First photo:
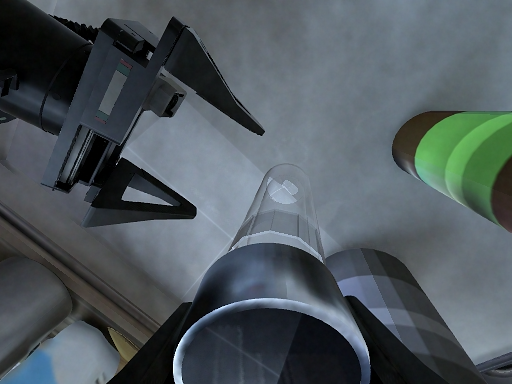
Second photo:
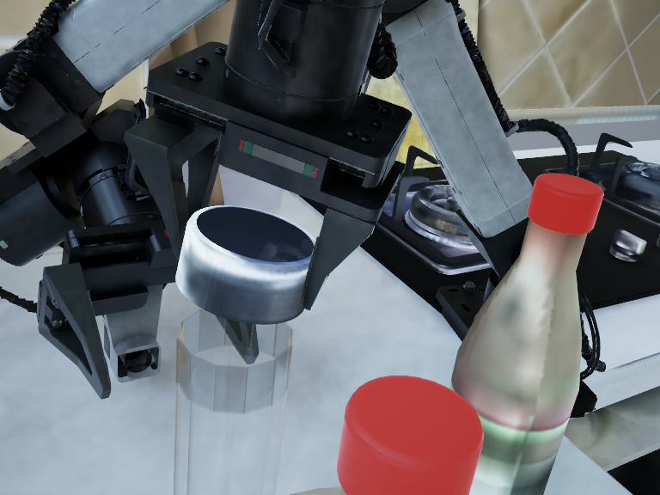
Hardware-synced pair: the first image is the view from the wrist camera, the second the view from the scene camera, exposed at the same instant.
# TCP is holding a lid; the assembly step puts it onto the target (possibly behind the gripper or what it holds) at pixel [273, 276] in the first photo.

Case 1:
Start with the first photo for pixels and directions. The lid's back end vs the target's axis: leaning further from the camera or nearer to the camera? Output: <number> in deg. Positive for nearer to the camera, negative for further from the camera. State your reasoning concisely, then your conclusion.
Leading end at (268, 306)
30 mm back along its center line: (269, 377)
If it were straight, that would be at (257, 381)
The difference has a component of 5.5 px nearer to the camera
At about 1.84 px/mm, that's 5.5 / 1.84 = 3.0 mm
Its back end leans asin(3.0 / 30) = 6° that way, so its leading end points further from the camera
Answer: +6

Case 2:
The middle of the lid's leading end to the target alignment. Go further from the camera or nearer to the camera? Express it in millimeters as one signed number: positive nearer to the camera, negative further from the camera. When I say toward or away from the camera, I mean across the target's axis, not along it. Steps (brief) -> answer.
The first photo: leading end at (268, 306), target at (273, 276)
The second photo: leading end at (242, 287), target at (236, 333)
Let g be the gap along the axis, d the offset away from the first photo's camera, and s the offset to the right in the first photo
s ≈ -0.6 mm
In the first photo it looks 13.5 mm out along the axis: 0.67 g + 0.74 d = 13.5
In the second photo it looks 23.0 mm out along the axis: 0.83 g - 0.49 d - 0.26 s = 23.0
Solving: g = 25.0 mm, d = -4.4 mm
Answer: -4.4

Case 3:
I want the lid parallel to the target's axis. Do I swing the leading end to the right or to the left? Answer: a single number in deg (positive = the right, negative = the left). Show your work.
Leading end at (268, 306)
30 mm back along its center line: (269, 377)
If it were straight, that would be at (257, 381)
The difference has a component of 12.2 px to the right
At about 3.05 px/mm, that's 12.2 / 3.05 = 4.0 mm
Its back end leans asin(4.0 / 30) = 8° that way, so its leading end points to the left
Answer: +8

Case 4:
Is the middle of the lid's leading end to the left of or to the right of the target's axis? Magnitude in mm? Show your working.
Leading end at (268, 306), target at (273, 276)
Gap along the axis ≈ 24.9 mm
Pushed straight on, it lands at (273, 270)
Its miss has a component of 1.1 px to the left
Scale that way ≈ 1.76 px/mm
Offset = 1.1 / 1.76 = 0.6 mm
Answer: 0.6 mm left
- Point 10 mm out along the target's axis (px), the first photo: (272, 289)
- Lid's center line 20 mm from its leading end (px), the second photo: (251, 252)
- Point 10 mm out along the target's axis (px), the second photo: (237, 317)
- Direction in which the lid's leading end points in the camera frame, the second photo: [-0.27, 0.88, 0.38]
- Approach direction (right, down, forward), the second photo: [-0.11, 0.89, 0.43]
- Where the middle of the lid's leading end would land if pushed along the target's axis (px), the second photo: (239, 329)

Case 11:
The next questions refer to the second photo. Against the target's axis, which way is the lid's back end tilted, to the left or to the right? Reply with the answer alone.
Right
